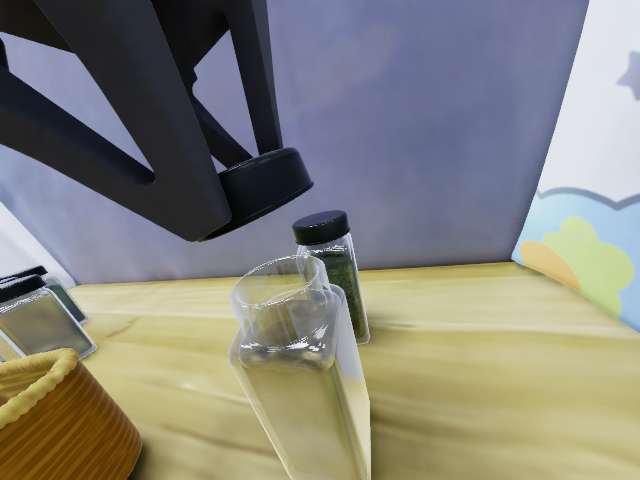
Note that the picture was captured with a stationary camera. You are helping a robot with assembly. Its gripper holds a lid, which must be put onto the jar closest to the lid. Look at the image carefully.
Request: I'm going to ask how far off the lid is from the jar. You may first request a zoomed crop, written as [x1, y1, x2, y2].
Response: [130, 130, 380, 380]
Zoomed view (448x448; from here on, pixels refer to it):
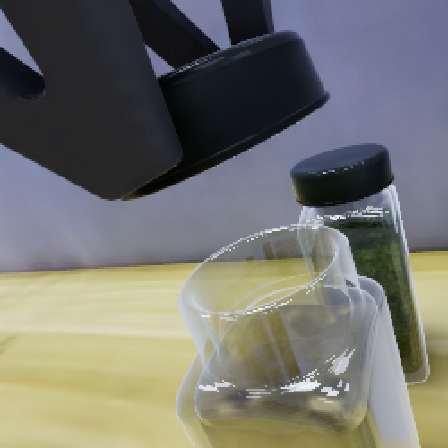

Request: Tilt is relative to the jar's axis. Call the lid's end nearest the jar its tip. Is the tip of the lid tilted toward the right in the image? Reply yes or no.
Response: yes

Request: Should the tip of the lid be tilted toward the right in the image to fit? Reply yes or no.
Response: no

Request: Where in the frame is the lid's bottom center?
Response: (231, 143)

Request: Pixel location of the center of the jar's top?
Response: (264, 260)

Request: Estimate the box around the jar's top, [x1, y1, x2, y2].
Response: [176, 222, 347, 320]

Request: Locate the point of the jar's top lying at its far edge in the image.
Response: (255, 232)

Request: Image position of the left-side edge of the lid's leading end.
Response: (125, 196)

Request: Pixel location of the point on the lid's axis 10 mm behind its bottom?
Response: (204, 96)

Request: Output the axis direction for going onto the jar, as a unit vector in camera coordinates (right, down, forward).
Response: [0.23, 0.92, 0.32]

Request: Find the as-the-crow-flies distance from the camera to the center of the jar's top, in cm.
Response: 8.0 cm

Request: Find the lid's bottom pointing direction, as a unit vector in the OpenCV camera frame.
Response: [0.40, 0.85, 0.35]

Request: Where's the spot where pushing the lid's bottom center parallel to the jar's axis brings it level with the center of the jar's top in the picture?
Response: (270, 256)
